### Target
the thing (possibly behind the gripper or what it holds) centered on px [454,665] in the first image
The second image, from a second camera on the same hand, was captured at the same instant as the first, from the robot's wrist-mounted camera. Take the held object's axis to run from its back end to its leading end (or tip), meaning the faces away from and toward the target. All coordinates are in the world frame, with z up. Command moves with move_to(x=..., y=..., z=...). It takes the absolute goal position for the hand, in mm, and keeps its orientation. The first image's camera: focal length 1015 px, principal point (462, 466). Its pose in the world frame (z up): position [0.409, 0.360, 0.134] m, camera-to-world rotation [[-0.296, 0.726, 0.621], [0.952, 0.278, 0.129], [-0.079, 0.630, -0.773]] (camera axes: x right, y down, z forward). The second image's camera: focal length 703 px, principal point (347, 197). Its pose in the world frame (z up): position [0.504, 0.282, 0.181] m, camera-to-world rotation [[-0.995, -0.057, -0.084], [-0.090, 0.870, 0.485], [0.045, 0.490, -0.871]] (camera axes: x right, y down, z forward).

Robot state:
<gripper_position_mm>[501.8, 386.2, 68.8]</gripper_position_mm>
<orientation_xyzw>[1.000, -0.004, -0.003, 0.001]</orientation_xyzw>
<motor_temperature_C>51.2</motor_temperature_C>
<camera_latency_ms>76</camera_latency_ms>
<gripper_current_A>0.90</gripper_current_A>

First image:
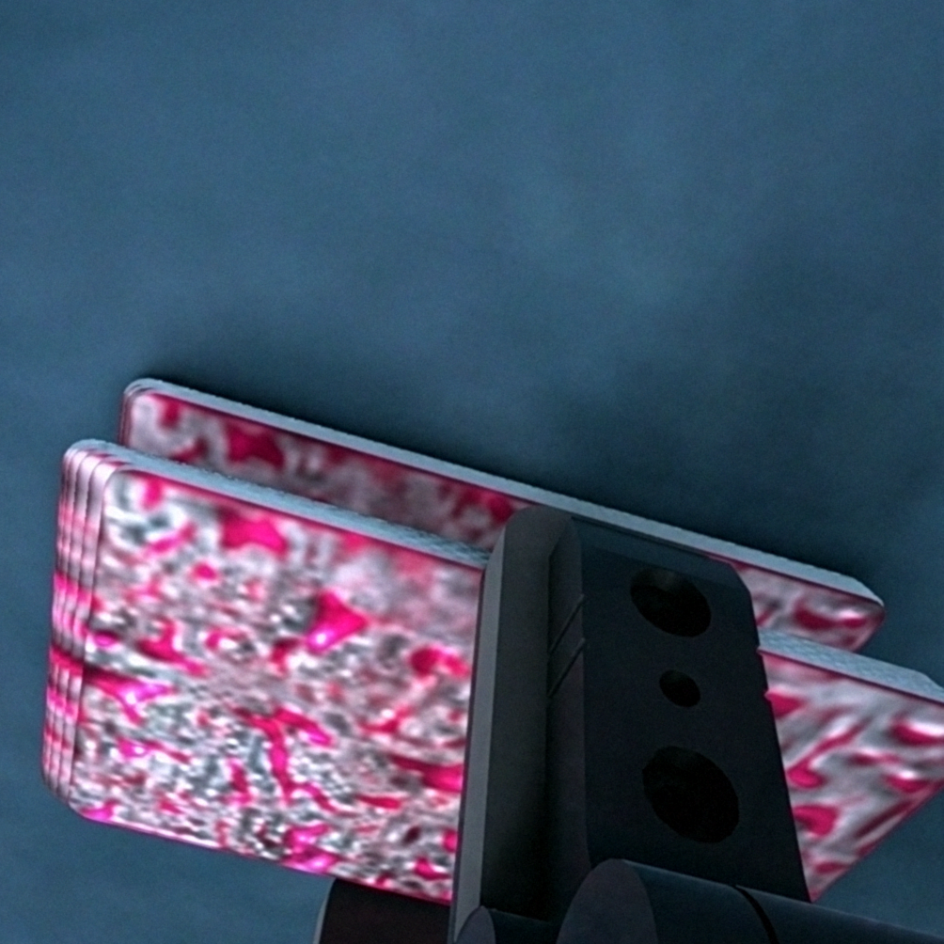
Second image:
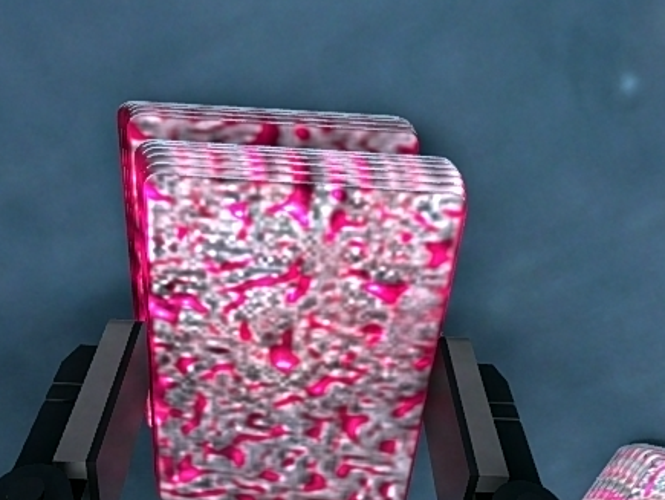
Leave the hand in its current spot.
move_to(x=501.8, y=386.2, z=68.8)
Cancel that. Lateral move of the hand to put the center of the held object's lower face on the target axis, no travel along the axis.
move_to(x=507.1, y=387.4, z=68.8)
